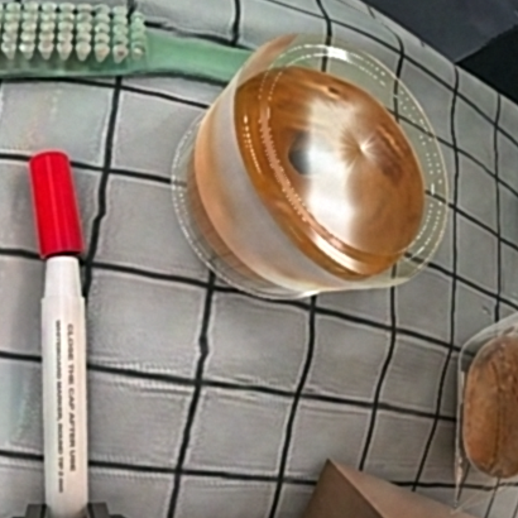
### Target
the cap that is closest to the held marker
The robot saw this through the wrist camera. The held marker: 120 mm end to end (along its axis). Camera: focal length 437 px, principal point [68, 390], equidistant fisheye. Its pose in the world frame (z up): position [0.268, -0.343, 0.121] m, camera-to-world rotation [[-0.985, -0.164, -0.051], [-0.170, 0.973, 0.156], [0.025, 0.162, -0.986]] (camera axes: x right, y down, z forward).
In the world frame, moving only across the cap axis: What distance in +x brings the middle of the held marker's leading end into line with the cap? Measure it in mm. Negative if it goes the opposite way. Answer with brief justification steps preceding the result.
Move right ≈ 0.4 mm, along [-0.95, -0.31, 0.03]
Move away from the camera ≈ 1.6 mm, along [-0.03, -0.01, -1.00]
x: 0.4 × -0.95 + 1.6 × -0.03 = -0.4 mm
Answer: -0.4
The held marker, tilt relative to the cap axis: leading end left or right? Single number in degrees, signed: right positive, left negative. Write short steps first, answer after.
Leading end at [62, 259]
50 mm back along its center line: [64, 403]
If it were straight, that would be at [82, 399]
The difference has a component of 17.5 px left
At about 2.85 px/mm, that's 17.5 / 2.85 = 6.1 mm
Its rear end leans asin(6.1 / 50) = 7° that way, so its leading end points right
Answer: 7
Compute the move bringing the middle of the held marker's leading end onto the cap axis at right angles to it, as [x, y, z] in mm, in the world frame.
[-0.4, -0.1, -1.6]
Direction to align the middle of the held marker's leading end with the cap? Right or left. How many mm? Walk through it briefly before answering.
Leading end at [62, 259], cap at [62, 254]
Gap along the axis ≈ 2.1 mm
Pushed straight in, it lands at [61, 254]
Its miss has a component of 1.1 px left
Scale that way ≈ 2.84 px/mm
Offset = 1.1 / 2.84 = 0.4 mm
Answer: 0.4 mm right
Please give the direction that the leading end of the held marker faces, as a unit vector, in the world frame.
[0.18, -0.98, -0.12]
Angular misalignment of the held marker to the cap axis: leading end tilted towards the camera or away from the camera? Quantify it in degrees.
7° away
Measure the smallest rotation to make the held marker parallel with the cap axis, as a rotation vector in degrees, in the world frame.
[-7, -2, 7]
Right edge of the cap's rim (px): [81, 252]
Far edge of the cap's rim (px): [63, 257]
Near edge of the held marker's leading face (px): [62, 255]
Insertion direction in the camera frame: [-0.14, -0.98, -0.16]
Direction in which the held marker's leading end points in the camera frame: [-0.02, -1.00, -0.04]
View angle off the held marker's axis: 75°
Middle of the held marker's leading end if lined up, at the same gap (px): [63, 260]
